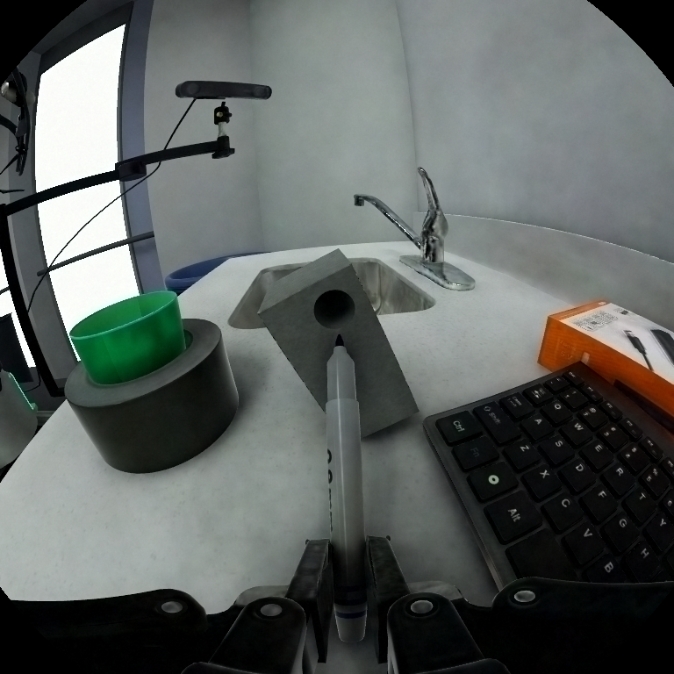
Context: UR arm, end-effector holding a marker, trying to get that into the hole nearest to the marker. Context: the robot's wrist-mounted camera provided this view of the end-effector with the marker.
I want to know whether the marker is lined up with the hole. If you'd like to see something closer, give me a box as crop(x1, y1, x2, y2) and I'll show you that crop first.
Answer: crop(250, 270, 440, 460)
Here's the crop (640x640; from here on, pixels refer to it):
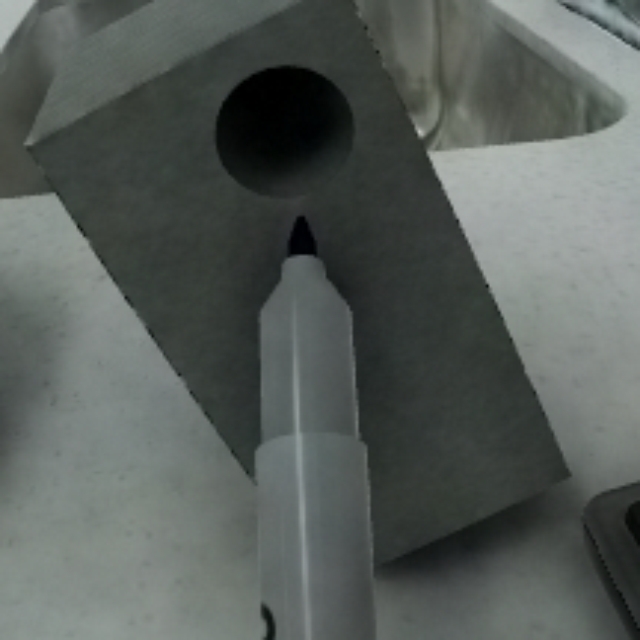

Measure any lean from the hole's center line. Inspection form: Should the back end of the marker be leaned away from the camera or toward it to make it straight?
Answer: The back end should be leaned 31.1° toward the camera.

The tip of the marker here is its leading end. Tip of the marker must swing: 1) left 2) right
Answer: 1

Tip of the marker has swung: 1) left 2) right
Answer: 2

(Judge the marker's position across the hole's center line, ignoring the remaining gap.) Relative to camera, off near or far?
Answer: Far

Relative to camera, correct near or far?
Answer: Near

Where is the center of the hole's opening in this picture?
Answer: (285, 133)

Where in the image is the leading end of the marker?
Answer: (300, 215)

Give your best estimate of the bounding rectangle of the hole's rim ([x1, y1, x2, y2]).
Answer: [215, 66, 354, 198]

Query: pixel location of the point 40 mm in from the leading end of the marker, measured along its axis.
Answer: (314, 541)

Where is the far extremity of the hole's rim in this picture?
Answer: (302, 195)

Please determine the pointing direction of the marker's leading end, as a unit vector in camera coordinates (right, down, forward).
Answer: [-0.03, -0.84, 0.54]

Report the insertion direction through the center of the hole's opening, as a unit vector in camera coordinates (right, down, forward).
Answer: [-0.10, -0.42, 0.90]

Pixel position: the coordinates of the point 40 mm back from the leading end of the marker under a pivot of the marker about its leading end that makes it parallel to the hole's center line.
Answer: (351, 408)

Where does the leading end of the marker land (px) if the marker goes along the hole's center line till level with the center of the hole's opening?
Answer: (296, 200)
